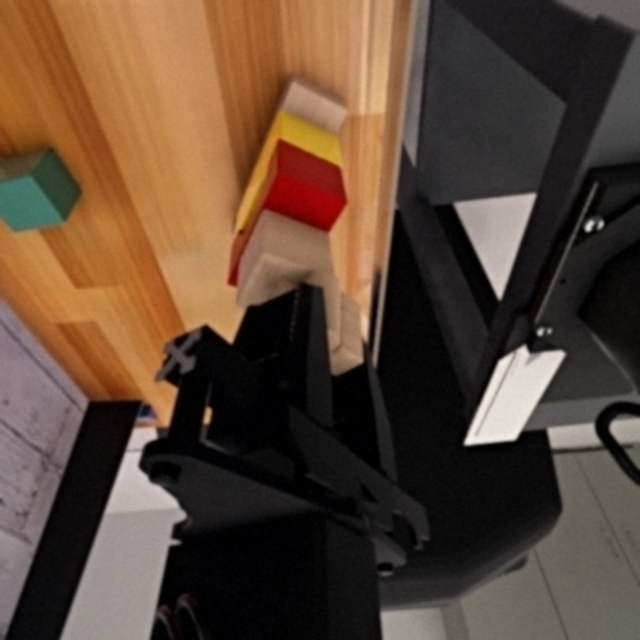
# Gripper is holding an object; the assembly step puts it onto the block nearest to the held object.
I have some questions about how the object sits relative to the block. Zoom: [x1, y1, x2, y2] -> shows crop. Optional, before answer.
[100, 160, 400, 460]
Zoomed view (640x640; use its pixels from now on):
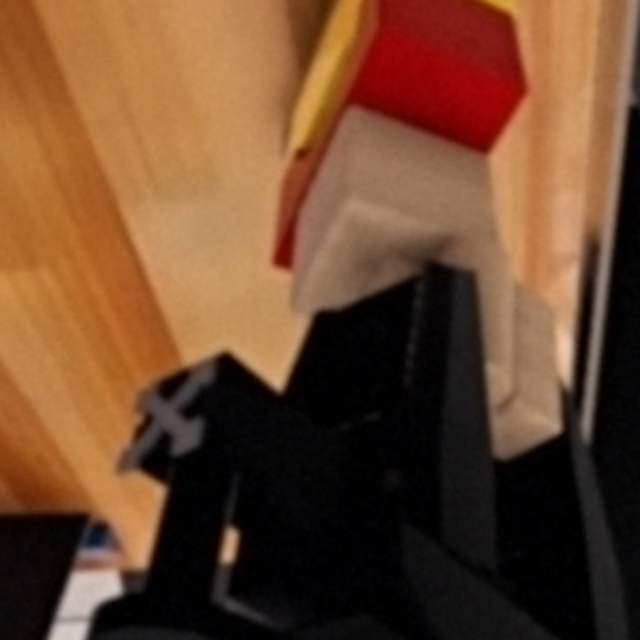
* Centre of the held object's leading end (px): (458, 296)
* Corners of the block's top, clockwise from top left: (344, 201), (506, 254), (435, 358), (287, 318)
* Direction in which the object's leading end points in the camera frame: [0.04, -0.77, 0.64]
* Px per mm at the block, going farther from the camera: 4.1
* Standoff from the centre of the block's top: 3.2 mm
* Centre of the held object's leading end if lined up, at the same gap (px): (394, 300)
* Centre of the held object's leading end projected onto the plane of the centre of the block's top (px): (457, 283)

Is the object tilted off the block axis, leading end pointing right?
Yes

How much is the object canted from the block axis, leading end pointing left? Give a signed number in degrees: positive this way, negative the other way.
-6

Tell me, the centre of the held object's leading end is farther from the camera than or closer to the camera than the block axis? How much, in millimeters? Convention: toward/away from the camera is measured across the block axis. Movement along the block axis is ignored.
Closer, 0.1 mm
